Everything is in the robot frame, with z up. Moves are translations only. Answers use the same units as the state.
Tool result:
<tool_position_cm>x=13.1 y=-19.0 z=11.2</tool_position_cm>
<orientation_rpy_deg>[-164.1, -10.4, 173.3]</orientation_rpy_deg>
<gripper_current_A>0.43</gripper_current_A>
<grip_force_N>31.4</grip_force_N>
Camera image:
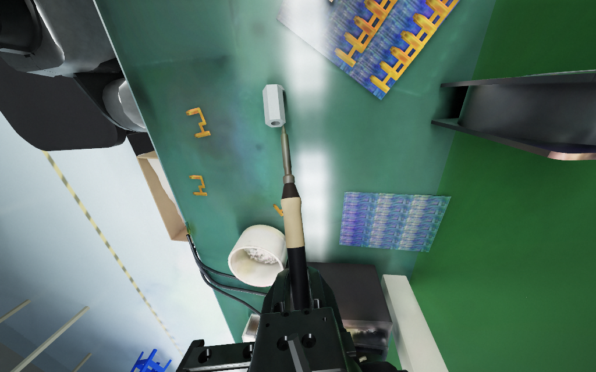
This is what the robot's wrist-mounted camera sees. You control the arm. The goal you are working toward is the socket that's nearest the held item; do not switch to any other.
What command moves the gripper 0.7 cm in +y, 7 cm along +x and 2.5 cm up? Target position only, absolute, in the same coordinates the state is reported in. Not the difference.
x=20.1 y=-18.3 z=13.7
